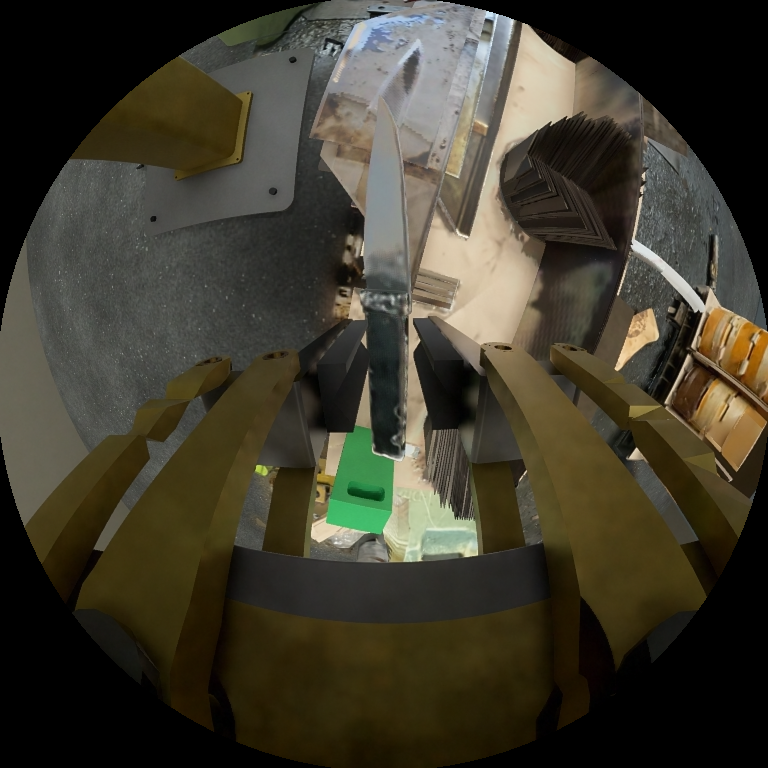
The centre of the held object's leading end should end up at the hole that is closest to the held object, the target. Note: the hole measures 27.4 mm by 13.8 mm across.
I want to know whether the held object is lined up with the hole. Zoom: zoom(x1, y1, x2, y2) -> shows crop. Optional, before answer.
zoom(310, 320, 490, 500)
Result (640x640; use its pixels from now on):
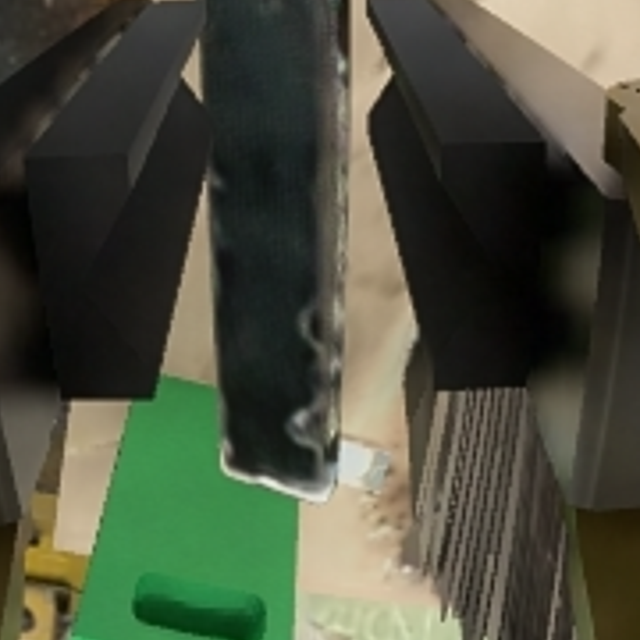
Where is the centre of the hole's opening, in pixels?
(200, 608)
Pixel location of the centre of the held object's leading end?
(279, 482)
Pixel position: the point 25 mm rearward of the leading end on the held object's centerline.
(277, 373)
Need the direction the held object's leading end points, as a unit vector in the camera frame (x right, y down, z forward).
[0.02, 0.88, 0.47]
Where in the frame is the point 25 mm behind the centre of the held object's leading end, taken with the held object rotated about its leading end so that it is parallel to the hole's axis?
(317, 379)
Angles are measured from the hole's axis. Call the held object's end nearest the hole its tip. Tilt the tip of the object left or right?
Left
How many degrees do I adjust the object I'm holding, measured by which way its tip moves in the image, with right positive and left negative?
-15°
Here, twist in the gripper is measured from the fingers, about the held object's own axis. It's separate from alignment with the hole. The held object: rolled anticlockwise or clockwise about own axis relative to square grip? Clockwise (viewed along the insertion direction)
clockwise
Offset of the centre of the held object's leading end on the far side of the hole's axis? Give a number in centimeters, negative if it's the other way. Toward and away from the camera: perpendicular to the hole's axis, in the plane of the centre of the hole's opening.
0.5
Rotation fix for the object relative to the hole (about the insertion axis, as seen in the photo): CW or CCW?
CCW
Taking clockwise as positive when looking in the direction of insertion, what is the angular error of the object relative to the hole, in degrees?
24°
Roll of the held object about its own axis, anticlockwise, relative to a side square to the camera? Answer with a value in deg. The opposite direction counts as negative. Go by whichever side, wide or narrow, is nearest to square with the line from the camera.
-27
